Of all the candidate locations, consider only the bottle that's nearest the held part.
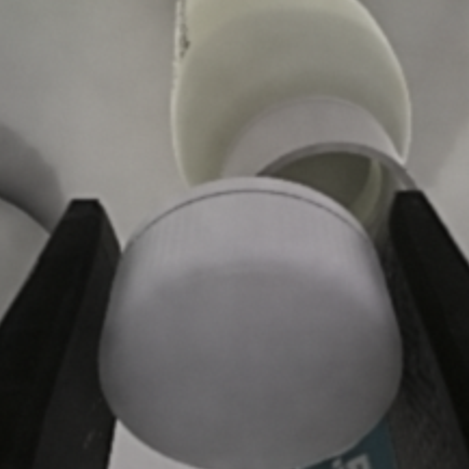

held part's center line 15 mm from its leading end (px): (251, 367)
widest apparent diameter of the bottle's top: 197 px
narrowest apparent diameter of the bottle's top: 162 px
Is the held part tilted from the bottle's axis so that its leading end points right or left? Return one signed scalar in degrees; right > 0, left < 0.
4
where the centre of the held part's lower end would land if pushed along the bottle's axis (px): (240, 235)
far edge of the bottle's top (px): (341, 305)
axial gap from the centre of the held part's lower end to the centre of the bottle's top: 16.5 mm
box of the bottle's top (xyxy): [229, 141, 422, 308]
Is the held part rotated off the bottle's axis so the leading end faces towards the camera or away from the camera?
away
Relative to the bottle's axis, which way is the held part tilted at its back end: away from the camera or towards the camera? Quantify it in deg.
towards, 2°
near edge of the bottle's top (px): (308, 144)
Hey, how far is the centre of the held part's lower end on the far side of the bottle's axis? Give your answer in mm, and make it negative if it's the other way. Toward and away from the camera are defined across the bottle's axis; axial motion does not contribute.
-3.6
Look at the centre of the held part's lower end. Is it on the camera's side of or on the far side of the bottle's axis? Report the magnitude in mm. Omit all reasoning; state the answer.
camera's side, 3.6 mm
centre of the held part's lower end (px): (249, 295)
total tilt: 4°
